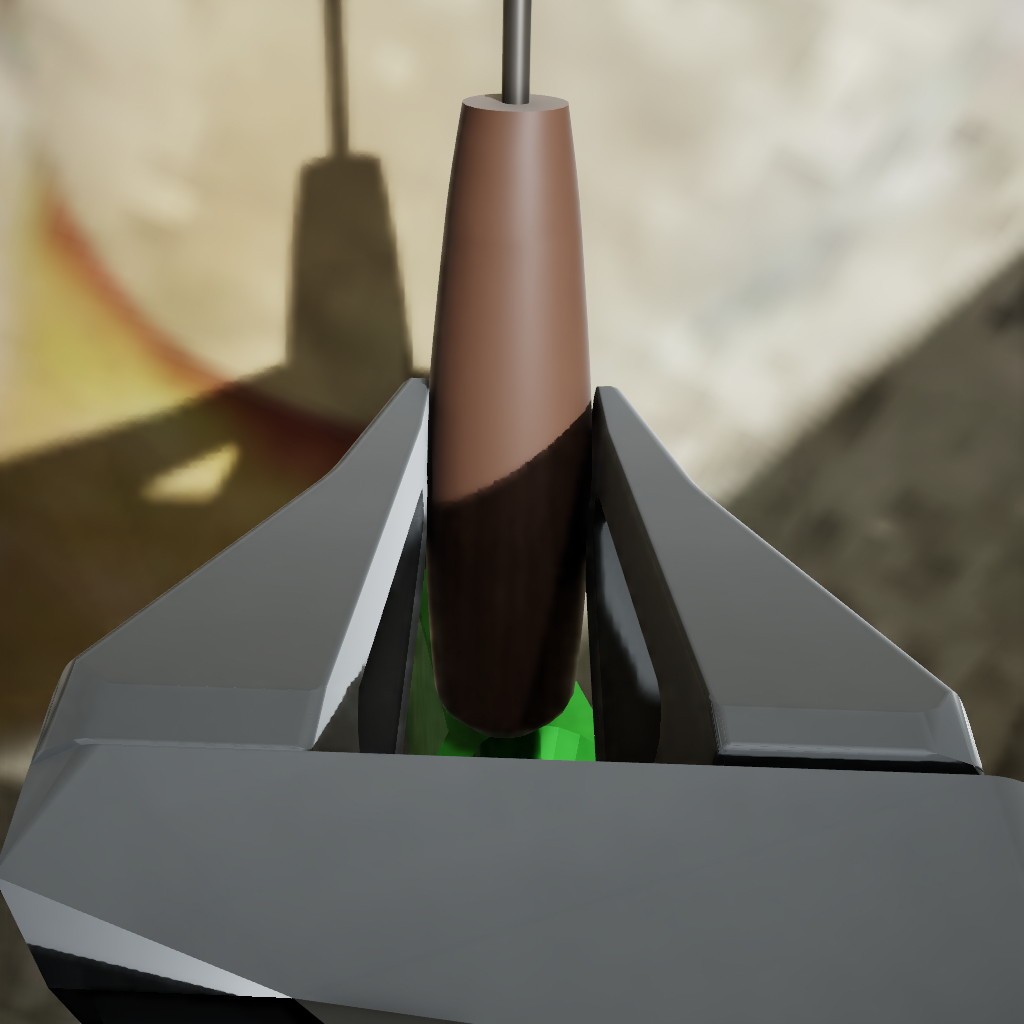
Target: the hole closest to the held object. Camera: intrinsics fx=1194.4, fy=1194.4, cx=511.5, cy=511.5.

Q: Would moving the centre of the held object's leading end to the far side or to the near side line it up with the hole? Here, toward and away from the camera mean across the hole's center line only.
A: Near side
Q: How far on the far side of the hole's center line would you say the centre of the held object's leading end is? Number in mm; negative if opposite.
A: 3
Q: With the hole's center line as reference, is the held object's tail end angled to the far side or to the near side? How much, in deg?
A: Far side, 0.6°
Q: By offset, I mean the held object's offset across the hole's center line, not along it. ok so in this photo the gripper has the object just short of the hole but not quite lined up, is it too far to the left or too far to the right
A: too far to the left
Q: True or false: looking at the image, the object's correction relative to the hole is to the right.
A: True
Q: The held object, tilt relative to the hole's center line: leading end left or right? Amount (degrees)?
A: Right, 5.9°
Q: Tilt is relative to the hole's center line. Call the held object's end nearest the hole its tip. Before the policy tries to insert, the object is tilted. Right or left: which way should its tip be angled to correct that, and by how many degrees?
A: Left, 5.9 degrees
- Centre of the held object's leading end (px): [504, 712]
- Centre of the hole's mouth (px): [545, 774]
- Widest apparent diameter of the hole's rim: 151 px
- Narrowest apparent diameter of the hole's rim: 101 px
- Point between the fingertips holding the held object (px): [510, 421]
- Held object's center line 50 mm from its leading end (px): [510, 392]
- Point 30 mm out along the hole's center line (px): [575, 603]
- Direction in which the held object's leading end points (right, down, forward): [-0.02, 0.88, 0.47]
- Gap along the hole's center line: 7 mm
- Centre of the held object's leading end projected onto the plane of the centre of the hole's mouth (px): [498, 750]
